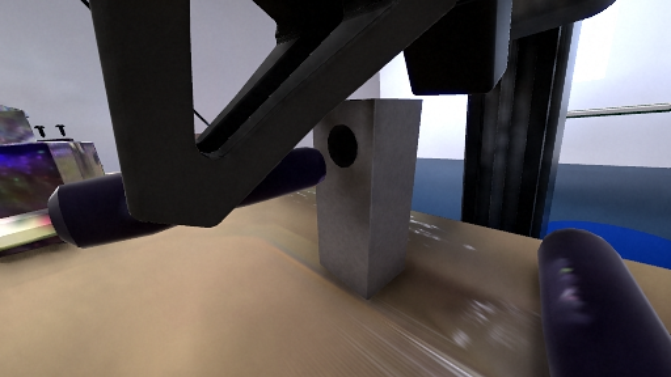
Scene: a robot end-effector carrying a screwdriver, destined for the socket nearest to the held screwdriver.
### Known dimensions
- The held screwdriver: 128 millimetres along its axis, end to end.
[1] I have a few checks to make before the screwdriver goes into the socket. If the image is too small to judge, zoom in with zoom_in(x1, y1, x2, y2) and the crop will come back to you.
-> zoom_in(230, 70, 380, 220)
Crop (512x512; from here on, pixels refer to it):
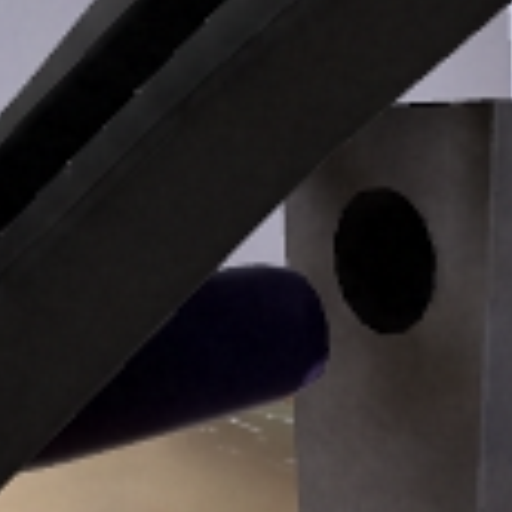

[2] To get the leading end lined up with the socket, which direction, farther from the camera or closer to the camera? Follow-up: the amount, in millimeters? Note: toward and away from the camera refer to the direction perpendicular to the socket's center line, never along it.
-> Closer, 0.6 mm

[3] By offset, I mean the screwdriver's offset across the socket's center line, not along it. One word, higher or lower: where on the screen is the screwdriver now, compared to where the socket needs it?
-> lower

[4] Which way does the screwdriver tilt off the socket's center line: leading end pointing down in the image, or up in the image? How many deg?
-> Up, 1 degree

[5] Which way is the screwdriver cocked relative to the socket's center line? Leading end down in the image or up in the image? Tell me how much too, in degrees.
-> Up, 1 degree

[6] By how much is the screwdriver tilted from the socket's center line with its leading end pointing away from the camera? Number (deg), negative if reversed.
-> 0

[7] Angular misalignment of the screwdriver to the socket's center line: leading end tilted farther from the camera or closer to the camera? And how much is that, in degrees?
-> 0 degrees
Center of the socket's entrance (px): (381, 262)
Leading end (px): (300, 325)
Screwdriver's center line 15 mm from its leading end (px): (159, 359)
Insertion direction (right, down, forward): [0.74, -0.24, 0.63]
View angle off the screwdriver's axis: 55 degrees
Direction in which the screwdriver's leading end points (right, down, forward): [0.74, -0.25, 0.62]
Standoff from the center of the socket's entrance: 11.4 mm
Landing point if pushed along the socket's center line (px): (385, 306)
